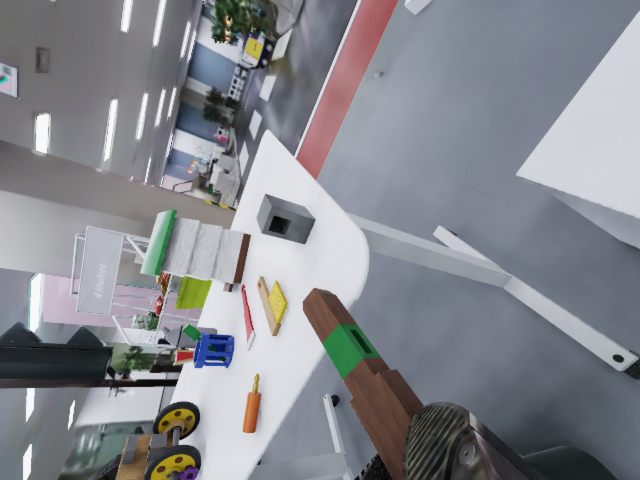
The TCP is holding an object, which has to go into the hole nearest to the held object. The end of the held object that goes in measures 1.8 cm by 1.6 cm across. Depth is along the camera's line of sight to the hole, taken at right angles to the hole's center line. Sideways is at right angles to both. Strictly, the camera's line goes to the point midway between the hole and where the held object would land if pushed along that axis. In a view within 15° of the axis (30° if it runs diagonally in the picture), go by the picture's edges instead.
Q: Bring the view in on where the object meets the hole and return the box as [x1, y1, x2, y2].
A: [230, 190, 440, 400]
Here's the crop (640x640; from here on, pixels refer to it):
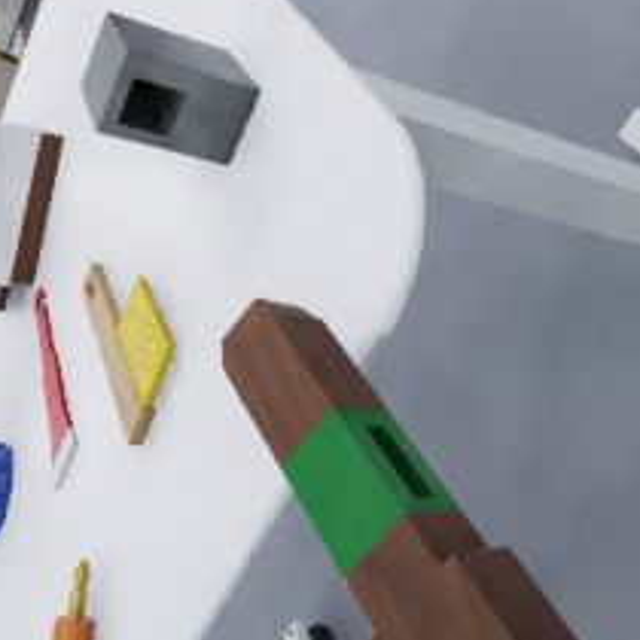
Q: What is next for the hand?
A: Swing the object's rear end 5.2° left and 15.2° to the near side, pivoting on its leading end. Twist it 11.9° counterclockwise, as seen from its rear end. Then slide it straight in.
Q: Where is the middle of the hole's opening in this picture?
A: (152, 108)
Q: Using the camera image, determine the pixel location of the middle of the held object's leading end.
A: (260, 323)
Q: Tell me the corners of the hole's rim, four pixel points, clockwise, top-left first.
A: (134, 77), (186, 93), (169, 137), (116, 123)
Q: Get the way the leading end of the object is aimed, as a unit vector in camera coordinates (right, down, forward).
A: [-0.48, -0.58, 0.66]
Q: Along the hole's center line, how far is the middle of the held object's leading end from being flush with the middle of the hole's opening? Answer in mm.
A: 116.3 mm
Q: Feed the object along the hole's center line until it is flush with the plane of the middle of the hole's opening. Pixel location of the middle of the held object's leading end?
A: (151, 107)
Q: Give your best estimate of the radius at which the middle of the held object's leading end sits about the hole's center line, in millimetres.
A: 0.3 mm
